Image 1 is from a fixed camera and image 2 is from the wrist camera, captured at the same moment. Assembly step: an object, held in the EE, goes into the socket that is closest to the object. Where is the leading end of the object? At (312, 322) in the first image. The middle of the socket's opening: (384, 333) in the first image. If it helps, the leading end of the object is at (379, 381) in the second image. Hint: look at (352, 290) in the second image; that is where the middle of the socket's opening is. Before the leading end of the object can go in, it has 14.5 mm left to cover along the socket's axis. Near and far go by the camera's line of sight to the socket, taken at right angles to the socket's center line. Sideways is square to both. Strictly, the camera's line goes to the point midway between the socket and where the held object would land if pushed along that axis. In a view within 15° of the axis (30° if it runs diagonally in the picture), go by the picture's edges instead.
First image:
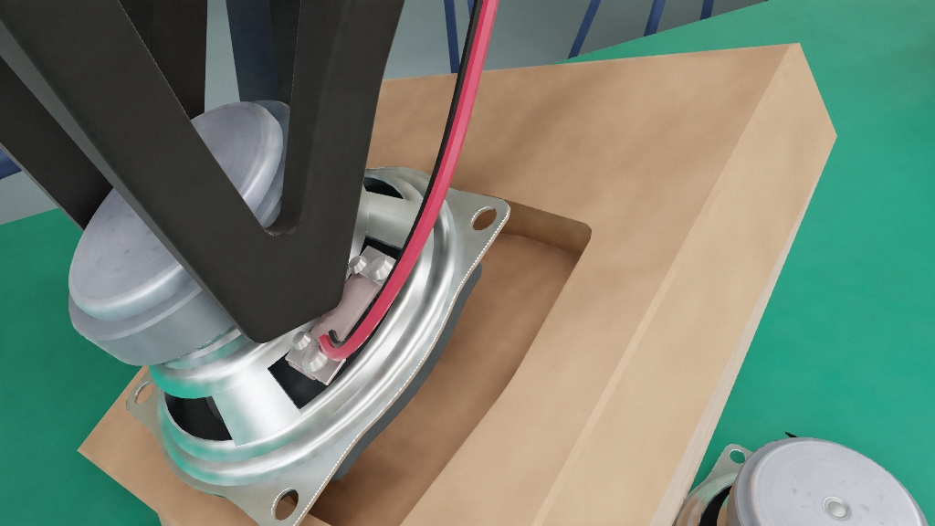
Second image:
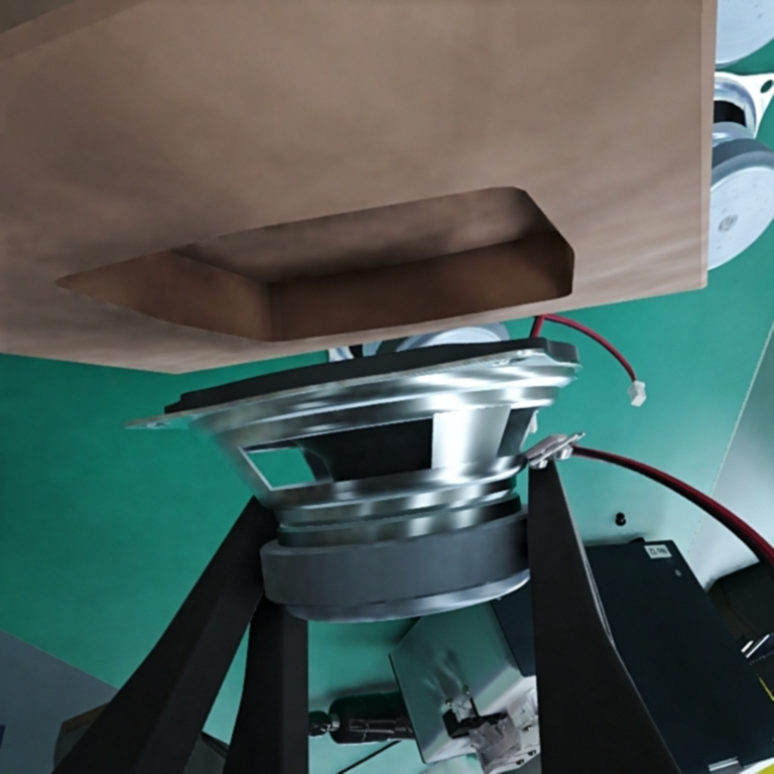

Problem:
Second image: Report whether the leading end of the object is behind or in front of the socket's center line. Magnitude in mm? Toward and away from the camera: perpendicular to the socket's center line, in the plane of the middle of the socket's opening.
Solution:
7.2 mm behind
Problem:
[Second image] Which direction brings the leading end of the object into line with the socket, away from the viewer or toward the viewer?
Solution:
toward
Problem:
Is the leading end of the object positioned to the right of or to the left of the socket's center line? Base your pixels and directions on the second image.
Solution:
right
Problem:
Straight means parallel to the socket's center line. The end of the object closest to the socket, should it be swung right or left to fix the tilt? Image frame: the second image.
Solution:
It should be swung right.
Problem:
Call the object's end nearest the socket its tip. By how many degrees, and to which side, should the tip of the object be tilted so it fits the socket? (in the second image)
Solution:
3° to the right
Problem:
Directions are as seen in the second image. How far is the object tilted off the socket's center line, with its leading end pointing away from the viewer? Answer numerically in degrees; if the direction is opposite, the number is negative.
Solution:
-1
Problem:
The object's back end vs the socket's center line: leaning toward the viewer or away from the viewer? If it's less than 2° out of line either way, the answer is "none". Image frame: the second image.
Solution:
none
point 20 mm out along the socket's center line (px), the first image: (318, 269)
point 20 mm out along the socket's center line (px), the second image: (363, 411)
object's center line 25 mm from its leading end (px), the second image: (400, 528)
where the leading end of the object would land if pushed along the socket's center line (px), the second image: (371, 298)
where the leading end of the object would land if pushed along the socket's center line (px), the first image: (361, 366)
